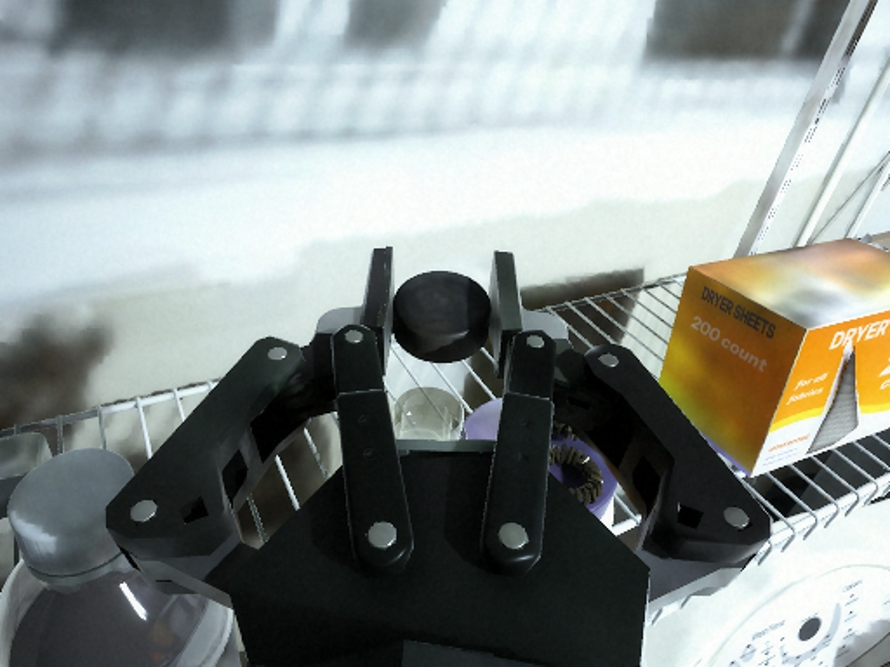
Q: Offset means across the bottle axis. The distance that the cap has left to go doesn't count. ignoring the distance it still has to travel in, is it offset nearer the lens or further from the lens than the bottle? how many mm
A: further from the lens, 2.0 mm
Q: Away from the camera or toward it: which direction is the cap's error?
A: Away from the camera.
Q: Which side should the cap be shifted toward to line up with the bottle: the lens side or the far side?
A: the lens side
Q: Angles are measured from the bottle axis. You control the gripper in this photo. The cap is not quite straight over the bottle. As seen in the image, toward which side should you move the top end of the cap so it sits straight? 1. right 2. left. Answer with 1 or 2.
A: 1
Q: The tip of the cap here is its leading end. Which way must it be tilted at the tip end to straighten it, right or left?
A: left
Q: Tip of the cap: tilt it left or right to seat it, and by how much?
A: Left by 4°
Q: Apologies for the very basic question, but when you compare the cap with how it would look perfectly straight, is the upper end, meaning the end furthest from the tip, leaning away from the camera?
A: No
